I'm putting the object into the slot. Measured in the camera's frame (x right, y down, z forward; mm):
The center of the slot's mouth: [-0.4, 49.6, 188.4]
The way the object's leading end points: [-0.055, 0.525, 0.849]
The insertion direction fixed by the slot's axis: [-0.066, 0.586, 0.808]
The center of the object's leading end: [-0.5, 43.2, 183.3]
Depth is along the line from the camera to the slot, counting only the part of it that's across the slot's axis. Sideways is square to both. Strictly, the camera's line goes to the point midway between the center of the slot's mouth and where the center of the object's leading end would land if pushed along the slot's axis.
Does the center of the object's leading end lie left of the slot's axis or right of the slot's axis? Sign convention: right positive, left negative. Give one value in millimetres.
-1

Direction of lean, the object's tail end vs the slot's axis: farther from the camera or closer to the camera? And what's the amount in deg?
Closer, 4 degrees

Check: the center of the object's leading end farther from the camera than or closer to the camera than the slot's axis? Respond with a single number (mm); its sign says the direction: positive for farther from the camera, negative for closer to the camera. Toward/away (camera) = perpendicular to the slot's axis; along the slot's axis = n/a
+2
